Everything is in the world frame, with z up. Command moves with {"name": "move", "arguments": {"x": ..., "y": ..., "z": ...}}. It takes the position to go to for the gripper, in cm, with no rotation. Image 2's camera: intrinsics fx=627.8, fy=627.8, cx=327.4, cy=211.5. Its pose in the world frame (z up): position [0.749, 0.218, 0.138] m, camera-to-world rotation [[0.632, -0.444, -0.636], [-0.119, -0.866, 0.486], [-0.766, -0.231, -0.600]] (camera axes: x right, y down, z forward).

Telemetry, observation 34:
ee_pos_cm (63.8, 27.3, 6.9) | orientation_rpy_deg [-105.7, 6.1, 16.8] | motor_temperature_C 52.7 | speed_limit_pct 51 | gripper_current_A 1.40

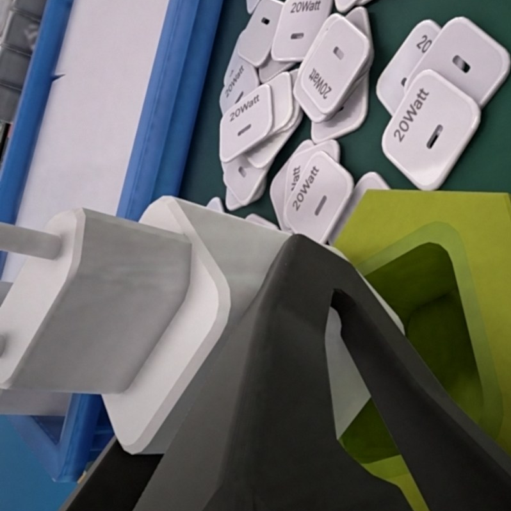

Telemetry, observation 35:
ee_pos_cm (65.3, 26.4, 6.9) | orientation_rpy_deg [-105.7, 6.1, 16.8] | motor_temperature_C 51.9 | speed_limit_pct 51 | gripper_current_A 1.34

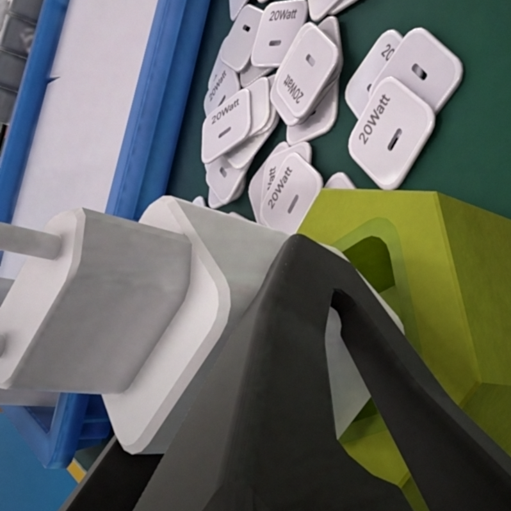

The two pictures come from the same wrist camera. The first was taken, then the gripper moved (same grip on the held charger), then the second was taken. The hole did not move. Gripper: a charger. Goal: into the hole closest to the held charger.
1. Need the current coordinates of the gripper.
(65.3, 26.4, 6.9)
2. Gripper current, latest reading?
1.34 A
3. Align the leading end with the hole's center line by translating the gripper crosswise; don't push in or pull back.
{"name": "move", "arguments": {"x": 64.9, "y": 26.8, "z": 6.9}}
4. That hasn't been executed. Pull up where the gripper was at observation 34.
(63.8, 27.3, 6.9)
